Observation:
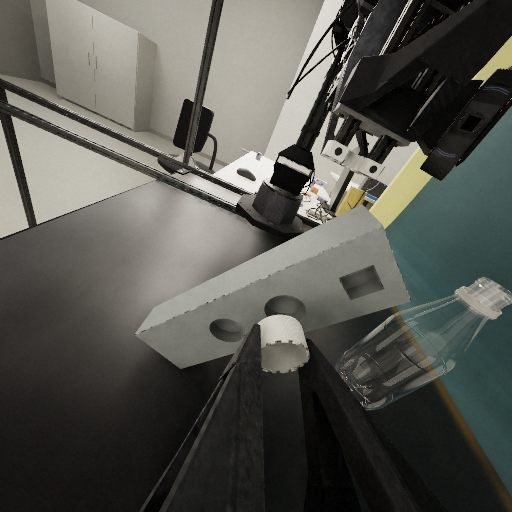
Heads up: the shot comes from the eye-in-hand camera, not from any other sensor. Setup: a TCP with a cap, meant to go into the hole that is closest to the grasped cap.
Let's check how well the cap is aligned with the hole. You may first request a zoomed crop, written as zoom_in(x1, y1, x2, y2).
zoom_in(170, 250, 320, 400)
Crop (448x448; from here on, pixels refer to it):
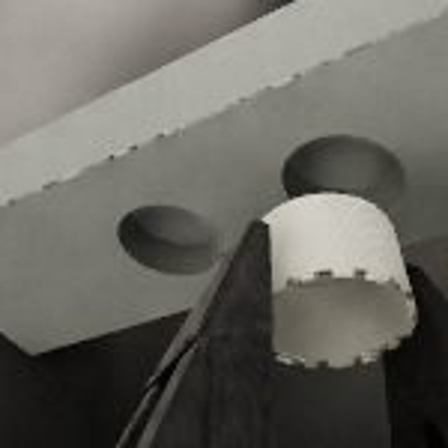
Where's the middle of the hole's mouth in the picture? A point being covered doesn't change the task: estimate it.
(343, 180)
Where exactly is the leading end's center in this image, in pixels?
(321, 239)
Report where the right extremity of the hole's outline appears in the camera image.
(406, 183)
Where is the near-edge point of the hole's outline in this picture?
(344, 135)
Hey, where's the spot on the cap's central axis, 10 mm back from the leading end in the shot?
(328, 283)
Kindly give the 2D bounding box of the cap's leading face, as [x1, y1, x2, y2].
[251, 190, 392, 282]
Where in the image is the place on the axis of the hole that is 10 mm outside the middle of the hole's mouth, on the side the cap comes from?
(343, 212)
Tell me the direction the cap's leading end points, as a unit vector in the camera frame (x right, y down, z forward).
[-0.03, -0.53, 0.85]
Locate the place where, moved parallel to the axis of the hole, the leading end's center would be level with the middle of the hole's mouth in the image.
(324, 150)
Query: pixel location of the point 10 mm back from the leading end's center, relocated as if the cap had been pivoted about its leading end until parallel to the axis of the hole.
(320, 282)
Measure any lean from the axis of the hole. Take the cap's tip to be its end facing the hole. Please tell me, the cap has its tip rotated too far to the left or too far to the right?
Too far to the left.
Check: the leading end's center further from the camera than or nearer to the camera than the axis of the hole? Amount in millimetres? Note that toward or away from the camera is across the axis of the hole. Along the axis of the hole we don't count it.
10.1 mm nearer
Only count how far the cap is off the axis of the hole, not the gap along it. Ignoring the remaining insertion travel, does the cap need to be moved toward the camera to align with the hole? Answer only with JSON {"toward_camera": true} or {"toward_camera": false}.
{"toward_camera": false}
